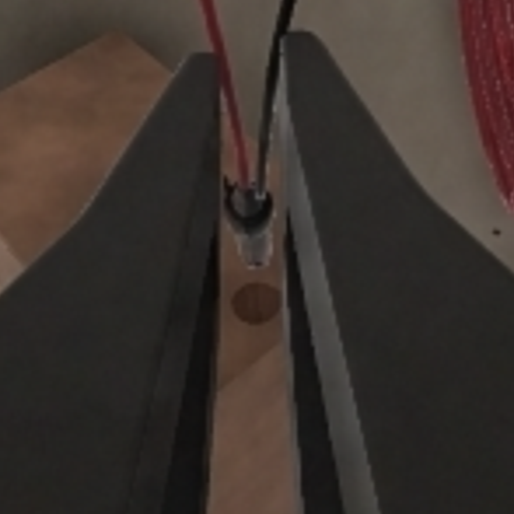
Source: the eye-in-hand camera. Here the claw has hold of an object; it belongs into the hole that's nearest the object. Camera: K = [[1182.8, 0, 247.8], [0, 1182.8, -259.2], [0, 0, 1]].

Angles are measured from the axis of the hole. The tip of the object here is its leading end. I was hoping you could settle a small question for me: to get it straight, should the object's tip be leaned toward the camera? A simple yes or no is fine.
Yes

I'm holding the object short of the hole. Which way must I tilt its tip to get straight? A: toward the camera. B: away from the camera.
A

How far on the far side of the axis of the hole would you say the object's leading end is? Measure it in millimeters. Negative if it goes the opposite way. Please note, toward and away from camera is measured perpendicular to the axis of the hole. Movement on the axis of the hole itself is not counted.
-9.0

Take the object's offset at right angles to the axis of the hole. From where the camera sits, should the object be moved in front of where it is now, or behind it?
behind

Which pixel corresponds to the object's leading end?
(256, 255)

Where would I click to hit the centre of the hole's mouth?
(259, 302)

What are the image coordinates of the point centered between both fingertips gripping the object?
(250, 94)

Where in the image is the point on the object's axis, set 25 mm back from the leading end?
(243, 156)

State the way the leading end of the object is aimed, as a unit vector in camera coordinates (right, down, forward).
[0.06, 0.71, 0.70]

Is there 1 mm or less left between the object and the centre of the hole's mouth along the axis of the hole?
No

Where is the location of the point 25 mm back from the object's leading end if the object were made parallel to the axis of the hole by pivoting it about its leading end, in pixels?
(243, 90)

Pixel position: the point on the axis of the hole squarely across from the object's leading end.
(250, 197)

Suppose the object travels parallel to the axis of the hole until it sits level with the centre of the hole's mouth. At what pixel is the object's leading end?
(264, 363)
